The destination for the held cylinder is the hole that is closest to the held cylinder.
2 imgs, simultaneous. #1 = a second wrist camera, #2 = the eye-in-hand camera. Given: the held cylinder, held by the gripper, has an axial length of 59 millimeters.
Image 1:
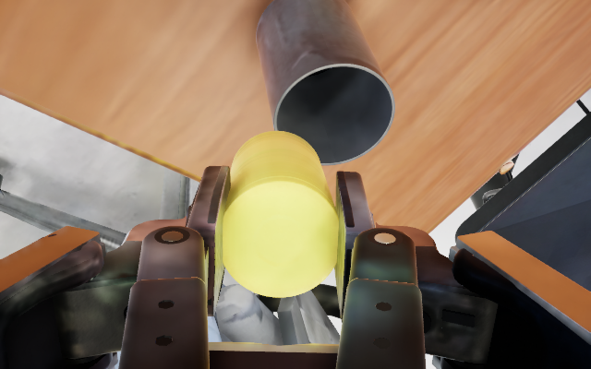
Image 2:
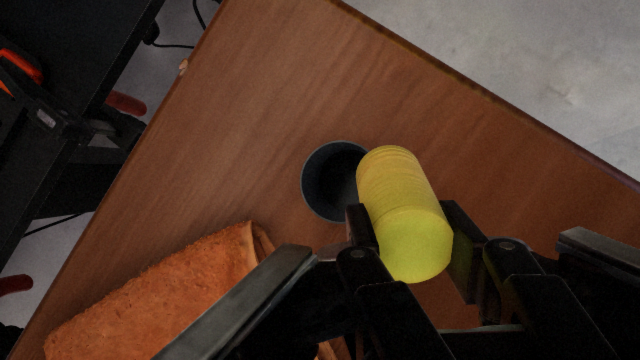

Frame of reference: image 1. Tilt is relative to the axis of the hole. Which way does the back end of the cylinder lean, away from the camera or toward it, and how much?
Toward the camera, 26 degrees.

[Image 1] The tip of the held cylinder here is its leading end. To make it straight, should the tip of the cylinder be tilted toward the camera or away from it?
The tip should be tilted 26° toward the camera.

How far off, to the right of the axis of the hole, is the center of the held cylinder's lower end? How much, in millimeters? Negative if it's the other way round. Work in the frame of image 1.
-24

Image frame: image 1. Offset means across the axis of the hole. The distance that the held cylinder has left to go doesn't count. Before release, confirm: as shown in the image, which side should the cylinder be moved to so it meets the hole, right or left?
Right

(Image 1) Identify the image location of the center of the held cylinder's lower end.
(276, 175)

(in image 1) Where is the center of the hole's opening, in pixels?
(334, 117)

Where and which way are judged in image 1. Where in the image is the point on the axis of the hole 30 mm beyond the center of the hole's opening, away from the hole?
(353, 171)

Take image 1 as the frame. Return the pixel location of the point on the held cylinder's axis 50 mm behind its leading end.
(279, 227)

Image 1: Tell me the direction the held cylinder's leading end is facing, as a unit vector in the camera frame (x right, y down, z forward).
[-0.04, -0.28, 0.96]

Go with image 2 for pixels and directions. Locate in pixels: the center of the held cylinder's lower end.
(388, 175)

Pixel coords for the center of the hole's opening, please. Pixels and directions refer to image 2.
(340, 182)

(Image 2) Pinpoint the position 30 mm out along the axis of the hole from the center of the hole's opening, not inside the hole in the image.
(334, 183)

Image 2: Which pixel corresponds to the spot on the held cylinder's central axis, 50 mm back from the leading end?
(407, 234)

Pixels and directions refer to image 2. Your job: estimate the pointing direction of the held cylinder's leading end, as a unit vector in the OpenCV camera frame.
[0.00, -0.43, 0.90]

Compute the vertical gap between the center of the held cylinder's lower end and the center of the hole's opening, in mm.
26 mm

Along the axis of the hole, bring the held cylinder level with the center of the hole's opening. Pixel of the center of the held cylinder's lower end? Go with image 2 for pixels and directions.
(387, 175)

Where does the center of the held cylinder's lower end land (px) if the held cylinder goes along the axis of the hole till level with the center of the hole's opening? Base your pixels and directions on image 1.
(266, 128)

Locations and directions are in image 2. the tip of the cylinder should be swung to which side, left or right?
right

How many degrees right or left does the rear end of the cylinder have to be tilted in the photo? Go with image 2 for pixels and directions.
7° left.
